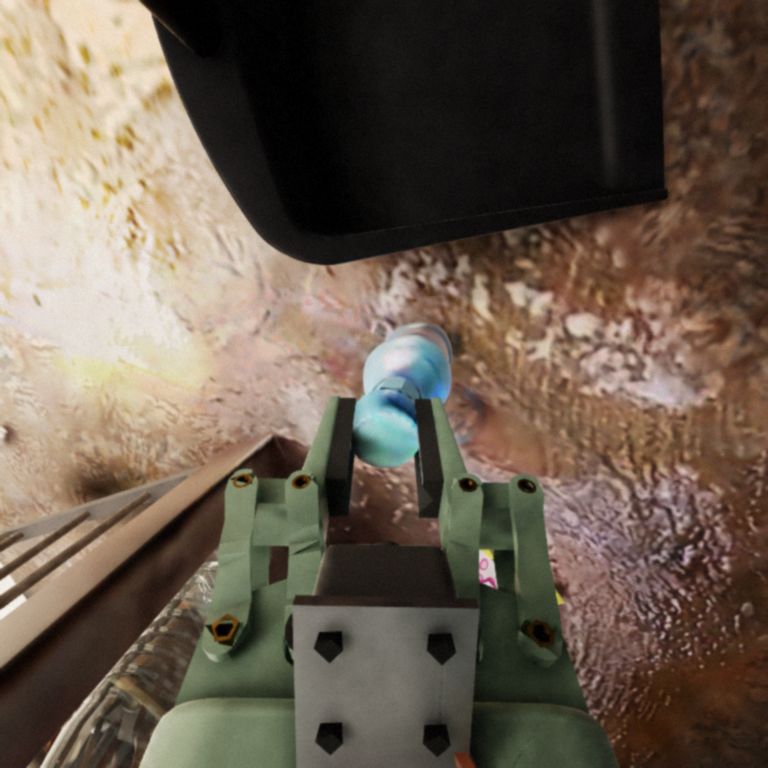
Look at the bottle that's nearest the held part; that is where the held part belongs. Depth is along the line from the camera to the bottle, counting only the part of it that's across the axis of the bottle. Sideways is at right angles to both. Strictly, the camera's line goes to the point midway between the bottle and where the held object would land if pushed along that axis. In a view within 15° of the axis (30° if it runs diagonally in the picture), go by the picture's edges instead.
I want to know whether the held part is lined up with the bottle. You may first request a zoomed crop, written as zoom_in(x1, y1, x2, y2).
zoom_in(320, 350, 430, 460)
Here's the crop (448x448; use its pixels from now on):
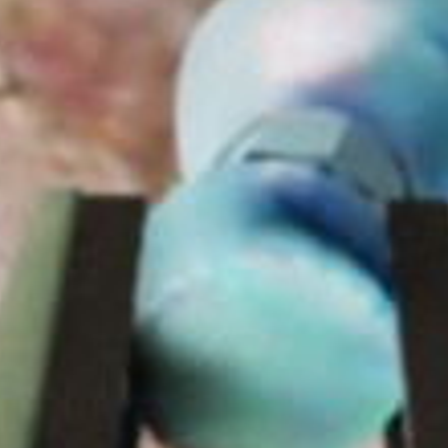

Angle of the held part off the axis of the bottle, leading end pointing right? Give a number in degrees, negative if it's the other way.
-14

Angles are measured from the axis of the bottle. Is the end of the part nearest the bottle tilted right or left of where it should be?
left

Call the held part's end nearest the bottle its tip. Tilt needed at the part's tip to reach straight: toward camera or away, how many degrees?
Away, 10°

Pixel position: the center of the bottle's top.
(291, 250)

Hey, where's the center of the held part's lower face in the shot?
(265, 271)

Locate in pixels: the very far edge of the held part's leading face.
(215, 369)

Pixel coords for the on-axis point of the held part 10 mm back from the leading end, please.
(265, 323)

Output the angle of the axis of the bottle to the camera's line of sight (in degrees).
22

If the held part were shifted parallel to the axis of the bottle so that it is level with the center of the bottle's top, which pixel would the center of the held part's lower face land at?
(276, 249)

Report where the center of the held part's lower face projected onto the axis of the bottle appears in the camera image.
(281, 273)
